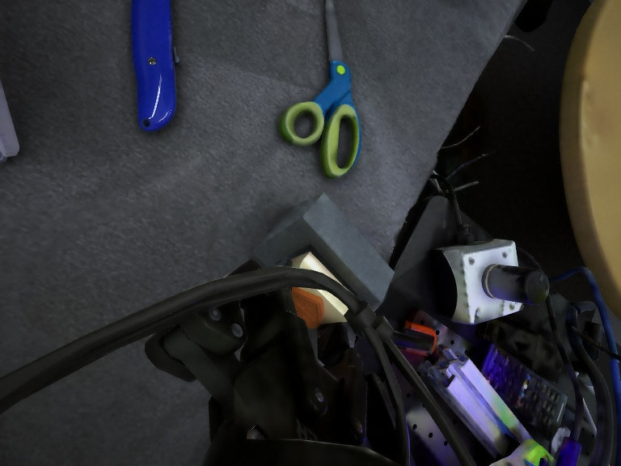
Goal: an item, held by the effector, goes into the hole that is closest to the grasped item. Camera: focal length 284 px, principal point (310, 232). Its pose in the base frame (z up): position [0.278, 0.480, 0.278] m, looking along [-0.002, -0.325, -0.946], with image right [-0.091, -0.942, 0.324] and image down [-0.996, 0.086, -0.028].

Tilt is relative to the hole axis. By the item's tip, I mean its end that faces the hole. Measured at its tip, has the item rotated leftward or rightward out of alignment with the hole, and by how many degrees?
Leftward, 4°
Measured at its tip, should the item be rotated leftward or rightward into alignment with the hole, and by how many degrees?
Rightward, 4°
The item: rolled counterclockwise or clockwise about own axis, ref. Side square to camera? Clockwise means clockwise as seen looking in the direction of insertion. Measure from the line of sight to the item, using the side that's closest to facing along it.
Clockwise
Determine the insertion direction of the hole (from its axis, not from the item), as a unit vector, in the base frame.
[0.55, -0.71, -0.43]
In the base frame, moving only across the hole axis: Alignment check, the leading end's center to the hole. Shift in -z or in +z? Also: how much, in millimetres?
-z, 3.5 mm
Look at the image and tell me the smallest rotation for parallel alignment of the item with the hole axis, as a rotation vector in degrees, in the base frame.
[-2, 1, -3]
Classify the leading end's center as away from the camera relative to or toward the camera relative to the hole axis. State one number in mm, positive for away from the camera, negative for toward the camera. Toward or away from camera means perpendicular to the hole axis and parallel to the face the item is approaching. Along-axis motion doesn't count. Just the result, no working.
-3.8
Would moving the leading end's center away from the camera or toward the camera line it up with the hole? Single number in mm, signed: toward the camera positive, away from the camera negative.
-3.8
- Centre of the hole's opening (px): (313, 278)
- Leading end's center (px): (311, 283)
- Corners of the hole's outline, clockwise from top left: (274, 263), (310, 243), (358, 295), (316, 306)
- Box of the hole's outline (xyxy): [274, 243, 358, 306]
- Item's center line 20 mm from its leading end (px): (299, 305)
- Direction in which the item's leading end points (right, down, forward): [0.42, -0.64, 0.64]
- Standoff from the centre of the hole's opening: 7.1 mm
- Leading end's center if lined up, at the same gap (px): (309, 285)
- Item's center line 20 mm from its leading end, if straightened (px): (298, 303)
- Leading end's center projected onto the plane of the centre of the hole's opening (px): (316, 276)
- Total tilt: 4°
